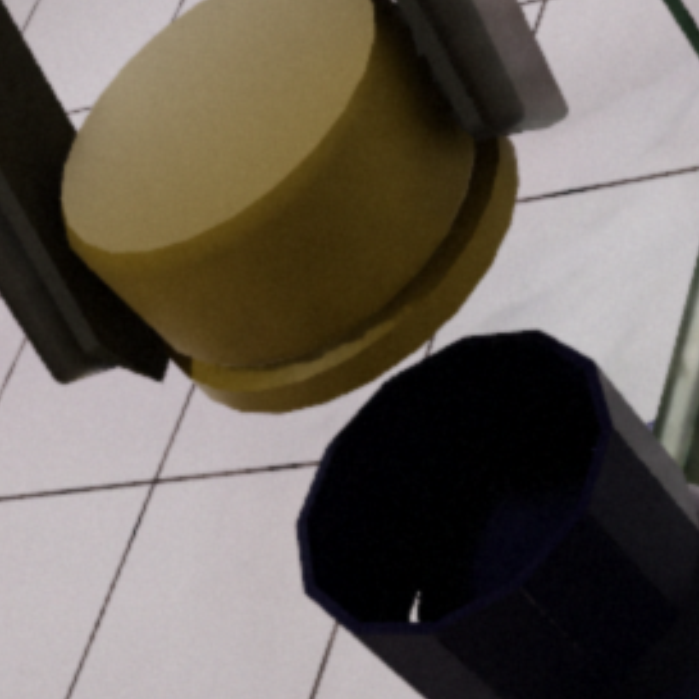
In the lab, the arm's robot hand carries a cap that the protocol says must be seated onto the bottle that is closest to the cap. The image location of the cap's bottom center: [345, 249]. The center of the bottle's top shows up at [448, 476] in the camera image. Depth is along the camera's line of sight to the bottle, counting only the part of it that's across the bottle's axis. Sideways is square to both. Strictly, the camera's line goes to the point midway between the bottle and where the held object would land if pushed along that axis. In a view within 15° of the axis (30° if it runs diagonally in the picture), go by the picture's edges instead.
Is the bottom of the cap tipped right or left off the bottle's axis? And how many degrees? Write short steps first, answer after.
Bottom at [345, 249]
20 mm back along its center line: [240, 132]
If it were straight, that would be at [240, 132]
The difference has a component of 0.2 px right
At about 9.34 px/mm, that's 0.2 / 9.34 = 0.0 mm
Its rear end leans asin(0.0 / 20) = 0° that way
=> 0 degrees

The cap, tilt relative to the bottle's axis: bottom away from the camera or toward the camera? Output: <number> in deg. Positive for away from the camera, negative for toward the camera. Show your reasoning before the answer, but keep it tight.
Bottom at [345, 249]
20 mm back along its center line: [240, 132]
If it were straight, that would be at [240, 132]
The difference has a component of 0.4 px toward the camera
At about 4.82 px/mm, that's 0.4 / 4.82 = 0.1 mm
Its rear end leans asin(0.1 / 20) = 0° that way
=> 0

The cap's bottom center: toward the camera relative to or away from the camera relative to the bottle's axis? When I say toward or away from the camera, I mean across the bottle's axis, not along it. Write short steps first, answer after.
Bottom at [345, 249], bottle at [448, 476]
Gap along the axis ≈ 11.2 mm
Pushed straight on, it lands at [398, 309]
Its miss has a component of 157.0 px away from the camera
Scale that way ≈ 5.55 px/mm
Offset = 157.0 / 5.55 = 28.3 mm
=> away

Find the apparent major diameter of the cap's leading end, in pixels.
402

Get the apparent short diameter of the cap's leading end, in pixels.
231

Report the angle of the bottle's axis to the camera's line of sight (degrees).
49

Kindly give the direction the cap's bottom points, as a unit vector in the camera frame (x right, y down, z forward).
[0.46, 0.55, 0.70]

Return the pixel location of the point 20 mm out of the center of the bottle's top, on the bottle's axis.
[344, 367]
